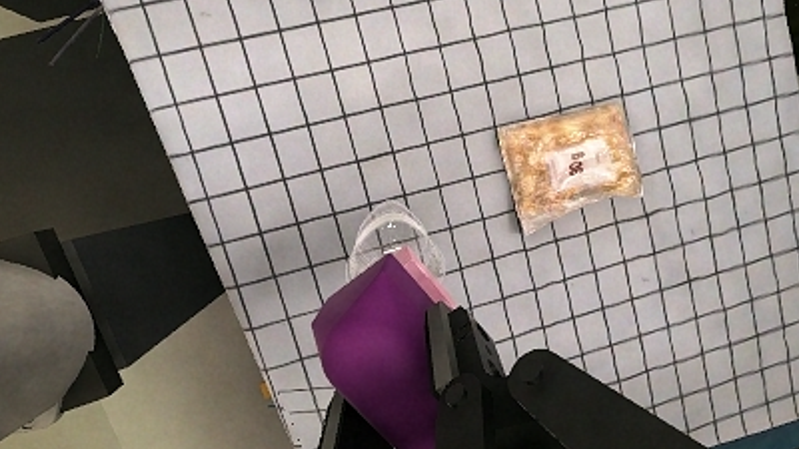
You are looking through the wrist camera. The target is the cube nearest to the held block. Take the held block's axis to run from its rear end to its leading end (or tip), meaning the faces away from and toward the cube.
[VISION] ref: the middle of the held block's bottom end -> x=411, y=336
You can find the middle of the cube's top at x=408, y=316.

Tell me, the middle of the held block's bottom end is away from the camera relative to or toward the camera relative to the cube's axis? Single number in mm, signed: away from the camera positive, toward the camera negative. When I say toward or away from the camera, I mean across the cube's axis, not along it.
0
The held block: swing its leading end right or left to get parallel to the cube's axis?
left
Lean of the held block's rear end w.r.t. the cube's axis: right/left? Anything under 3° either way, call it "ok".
left
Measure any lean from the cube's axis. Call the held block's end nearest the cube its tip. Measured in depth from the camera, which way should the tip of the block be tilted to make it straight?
Away from the camera
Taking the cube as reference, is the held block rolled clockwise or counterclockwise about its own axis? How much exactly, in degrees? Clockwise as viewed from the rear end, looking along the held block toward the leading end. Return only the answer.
clockwise, 2°
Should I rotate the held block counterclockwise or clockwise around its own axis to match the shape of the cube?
counterclockwise
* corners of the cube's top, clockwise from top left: x=349, y=312, x=412, y=258, x=465, y=319, x=405, y=372
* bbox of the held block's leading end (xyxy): [324, 250, 493, 413]
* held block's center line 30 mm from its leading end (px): x=406, y=394
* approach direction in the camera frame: [-0.14, -0.09, 0.99]
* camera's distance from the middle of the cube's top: 16.9 cm
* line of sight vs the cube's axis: 22°
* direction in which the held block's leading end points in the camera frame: [-0.02, -0.24, 0.97]
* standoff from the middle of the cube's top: 19 mm
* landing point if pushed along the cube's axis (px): x=408, y=316
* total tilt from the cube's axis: 11°
